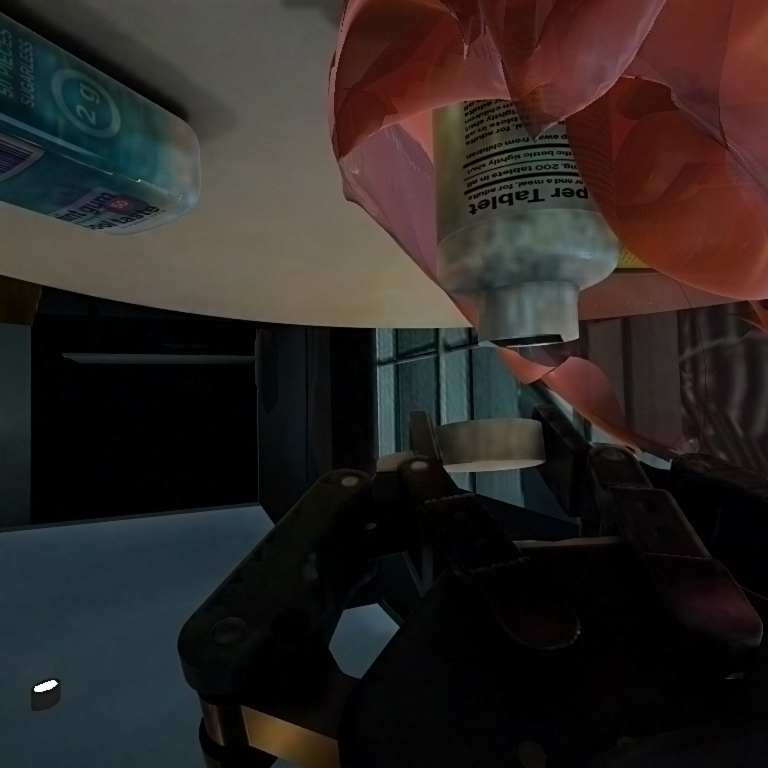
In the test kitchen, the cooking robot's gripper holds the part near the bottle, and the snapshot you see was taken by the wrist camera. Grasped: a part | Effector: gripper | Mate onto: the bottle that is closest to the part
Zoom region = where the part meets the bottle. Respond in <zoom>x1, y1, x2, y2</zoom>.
<zoom>350, 260, 650, 560</zoom>
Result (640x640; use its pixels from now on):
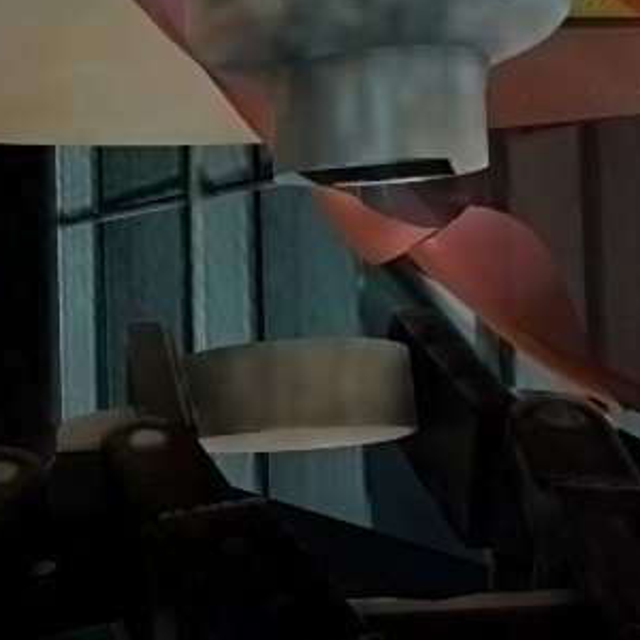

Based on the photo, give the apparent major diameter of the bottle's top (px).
215 px

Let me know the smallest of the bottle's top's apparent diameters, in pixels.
24 px

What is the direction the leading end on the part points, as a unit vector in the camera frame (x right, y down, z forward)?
[-0.05, -0.96, 0.27]

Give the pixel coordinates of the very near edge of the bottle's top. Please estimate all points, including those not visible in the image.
(383, 159)

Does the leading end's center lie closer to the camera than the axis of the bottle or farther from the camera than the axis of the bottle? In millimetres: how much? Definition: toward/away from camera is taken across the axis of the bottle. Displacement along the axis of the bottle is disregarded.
Unclear from this view: probably between 5.0 mm farther and 16.0 mm farther. I'd look again from closer, or from another side.

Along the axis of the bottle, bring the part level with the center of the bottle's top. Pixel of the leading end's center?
(274, 186)

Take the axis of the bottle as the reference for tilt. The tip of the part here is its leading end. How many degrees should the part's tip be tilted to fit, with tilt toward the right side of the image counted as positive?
3.8°

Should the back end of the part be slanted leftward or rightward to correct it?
It should be slanted leftward.

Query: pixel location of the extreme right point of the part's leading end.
(408, 350)

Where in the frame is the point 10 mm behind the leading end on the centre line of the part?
(288, 423)

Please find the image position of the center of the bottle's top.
(378, 173)

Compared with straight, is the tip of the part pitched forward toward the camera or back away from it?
The tip is pitched back away from the camera.

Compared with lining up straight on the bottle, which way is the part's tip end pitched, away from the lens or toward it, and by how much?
Away from the lens, 12.4°

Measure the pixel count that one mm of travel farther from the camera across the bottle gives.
0.9

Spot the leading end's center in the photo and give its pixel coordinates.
(282, 361)
